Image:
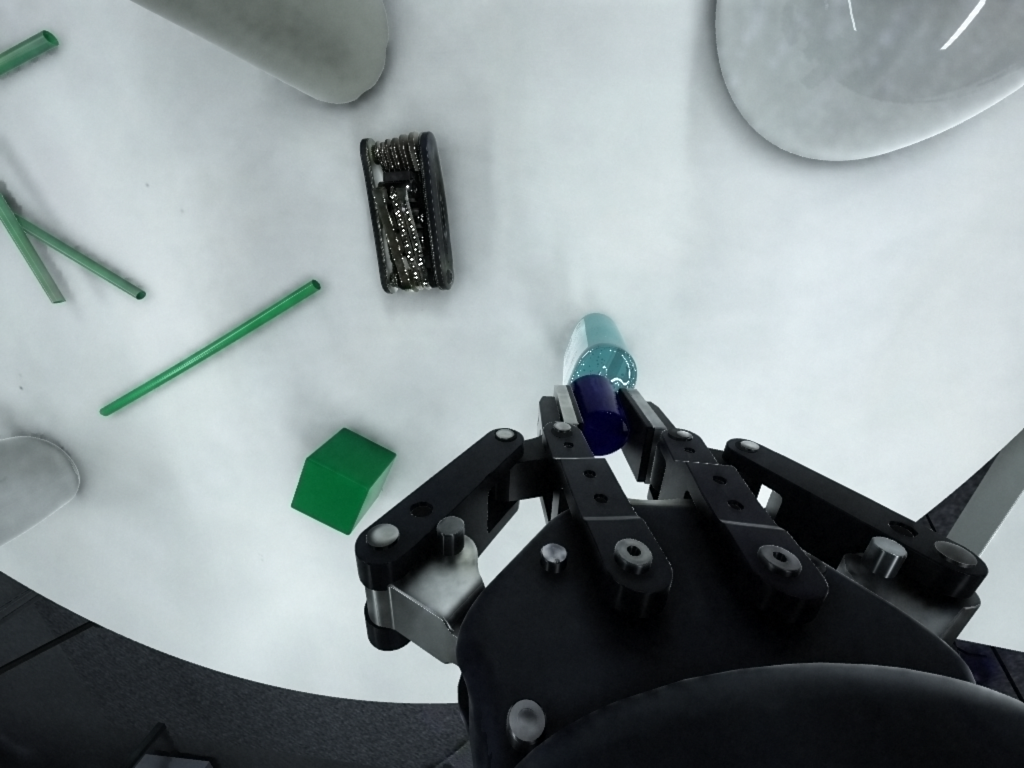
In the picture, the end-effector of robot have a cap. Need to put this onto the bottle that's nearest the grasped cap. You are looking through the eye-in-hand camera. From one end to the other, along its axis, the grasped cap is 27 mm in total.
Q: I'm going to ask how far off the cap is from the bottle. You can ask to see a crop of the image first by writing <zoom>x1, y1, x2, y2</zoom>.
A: <zoom>510, 310, 640, 440</zoom>
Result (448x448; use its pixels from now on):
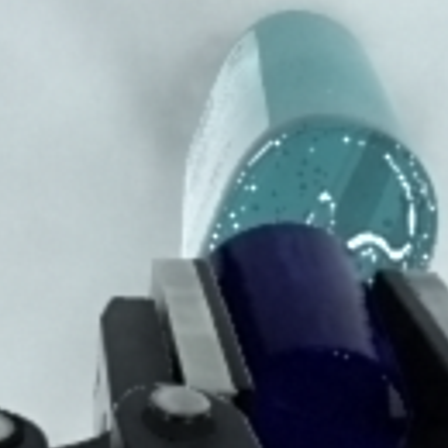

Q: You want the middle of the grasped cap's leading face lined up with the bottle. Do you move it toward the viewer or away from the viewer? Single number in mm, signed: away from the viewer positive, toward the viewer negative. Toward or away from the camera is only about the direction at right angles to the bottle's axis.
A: 7.0

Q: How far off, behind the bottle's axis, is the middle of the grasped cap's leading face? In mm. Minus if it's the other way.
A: -7.0

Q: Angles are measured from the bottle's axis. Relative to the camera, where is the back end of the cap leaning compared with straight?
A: Away from the camera

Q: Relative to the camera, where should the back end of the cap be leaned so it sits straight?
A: Toward the camera

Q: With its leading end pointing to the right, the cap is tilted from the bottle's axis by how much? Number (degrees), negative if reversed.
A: -3

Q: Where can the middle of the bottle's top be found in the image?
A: x=305, y=295

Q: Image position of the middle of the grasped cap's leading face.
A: x=278, y=293

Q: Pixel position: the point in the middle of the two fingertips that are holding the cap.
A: x=275, y=338

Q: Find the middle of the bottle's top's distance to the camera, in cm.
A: 19.4 cm

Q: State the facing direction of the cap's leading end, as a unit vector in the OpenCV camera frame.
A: [0.04, -0.55, 0.83]

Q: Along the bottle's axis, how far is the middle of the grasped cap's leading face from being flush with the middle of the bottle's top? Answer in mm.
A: 15.5 mm
